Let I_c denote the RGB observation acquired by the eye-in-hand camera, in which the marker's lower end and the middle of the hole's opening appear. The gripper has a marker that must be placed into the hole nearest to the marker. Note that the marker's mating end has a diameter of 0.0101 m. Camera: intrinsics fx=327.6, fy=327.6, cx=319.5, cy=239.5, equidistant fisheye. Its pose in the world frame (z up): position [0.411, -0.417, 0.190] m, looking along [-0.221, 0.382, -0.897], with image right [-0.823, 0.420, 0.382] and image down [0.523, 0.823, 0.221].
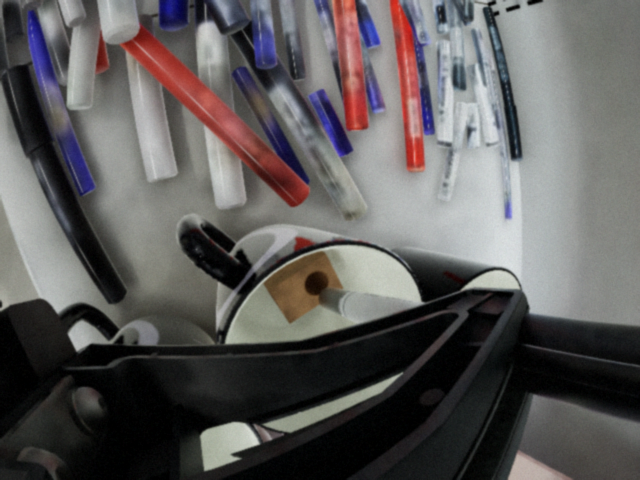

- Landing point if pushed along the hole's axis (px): (306, 277)
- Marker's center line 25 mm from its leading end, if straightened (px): (355, 322)
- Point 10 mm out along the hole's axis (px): (324, 290)
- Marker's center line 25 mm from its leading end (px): (349, 304)
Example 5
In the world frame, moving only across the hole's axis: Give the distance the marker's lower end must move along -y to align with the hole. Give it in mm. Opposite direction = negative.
-6.4
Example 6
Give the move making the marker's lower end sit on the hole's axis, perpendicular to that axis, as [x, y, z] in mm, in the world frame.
[-3.2, 6.4, 0.0]
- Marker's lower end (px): (328, 298)
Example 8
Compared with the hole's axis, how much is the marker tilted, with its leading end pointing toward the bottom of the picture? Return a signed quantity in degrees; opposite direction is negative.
17
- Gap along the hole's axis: 28.9 mm
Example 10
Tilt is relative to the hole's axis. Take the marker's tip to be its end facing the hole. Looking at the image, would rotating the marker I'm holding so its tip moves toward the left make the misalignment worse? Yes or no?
No
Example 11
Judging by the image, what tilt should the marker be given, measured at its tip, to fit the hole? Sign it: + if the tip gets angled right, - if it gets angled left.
-5°
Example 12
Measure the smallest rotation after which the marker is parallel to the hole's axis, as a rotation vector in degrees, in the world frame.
[-18, 4, 0]
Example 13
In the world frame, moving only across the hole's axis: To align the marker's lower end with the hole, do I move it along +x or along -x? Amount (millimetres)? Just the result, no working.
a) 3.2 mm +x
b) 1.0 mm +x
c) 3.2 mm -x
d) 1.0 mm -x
c
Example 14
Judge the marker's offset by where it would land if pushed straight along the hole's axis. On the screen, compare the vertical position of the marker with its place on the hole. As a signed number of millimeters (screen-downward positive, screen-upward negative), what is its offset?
-4.3 mm
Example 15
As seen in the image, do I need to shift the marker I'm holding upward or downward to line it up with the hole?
downward
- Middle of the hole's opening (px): (316, 283)
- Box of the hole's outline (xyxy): [305, 271, 328, 295]
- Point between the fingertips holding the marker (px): (503, 333)
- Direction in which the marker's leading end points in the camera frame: [-0.29, 0.07, 0.96]
